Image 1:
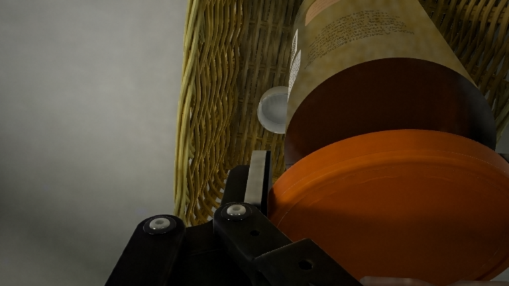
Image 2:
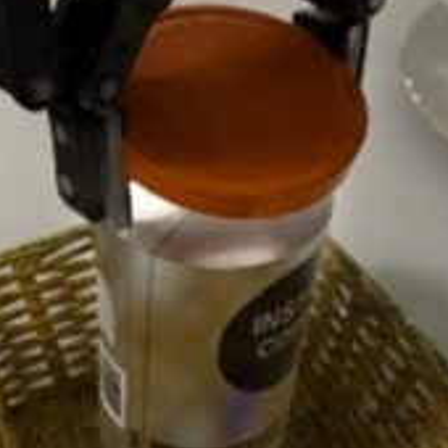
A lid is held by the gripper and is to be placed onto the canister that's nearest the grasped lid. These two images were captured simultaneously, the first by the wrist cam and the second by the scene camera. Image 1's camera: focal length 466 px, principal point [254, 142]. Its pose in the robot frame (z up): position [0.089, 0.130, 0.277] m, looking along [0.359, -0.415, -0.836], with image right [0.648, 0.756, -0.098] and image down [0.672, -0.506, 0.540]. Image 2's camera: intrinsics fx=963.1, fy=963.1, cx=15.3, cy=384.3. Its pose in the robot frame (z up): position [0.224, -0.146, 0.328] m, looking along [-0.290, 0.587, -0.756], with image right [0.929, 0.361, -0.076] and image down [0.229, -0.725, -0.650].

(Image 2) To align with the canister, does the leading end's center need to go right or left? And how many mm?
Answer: 0.5 mm left
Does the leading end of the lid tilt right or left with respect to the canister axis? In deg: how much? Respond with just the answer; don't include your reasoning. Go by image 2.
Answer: 10 deg left
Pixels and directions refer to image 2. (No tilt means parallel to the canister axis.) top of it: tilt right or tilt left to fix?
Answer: left
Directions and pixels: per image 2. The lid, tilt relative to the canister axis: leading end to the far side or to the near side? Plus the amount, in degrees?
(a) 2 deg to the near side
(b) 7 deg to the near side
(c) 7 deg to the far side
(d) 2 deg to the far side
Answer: c
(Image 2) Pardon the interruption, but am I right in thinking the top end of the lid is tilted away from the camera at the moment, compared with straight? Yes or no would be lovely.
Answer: No
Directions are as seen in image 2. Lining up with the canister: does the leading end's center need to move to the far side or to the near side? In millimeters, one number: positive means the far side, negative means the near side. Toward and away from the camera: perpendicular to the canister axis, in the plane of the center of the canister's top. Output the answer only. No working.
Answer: 6.1
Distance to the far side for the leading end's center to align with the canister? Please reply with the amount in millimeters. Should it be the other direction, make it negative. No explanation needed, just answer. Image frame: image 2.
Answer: 6.1
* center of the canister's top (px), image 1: [386, 153]
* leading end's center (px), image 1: [385, 220]
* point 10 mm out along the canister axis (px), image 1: [390, 170]
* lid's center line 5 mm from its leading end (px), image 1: [388, 234]
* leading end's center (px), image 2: [222, 118]
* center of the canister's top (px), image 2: [213, 188]
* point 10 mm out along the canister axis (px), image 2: [216, 162]
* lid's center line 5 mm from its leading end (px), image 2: [226, 104]
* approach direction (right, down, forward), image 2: [0.08, 0.65, 0.76]
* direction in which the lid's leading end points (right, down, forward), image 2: [-0.07, 0.53, 0.84]
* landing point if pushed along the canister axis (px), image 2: [213, 201]
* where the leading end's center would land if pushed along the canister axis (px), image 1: [374, 164]
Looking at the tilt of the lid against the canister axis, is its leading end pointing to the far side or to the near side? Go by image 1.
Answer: near side
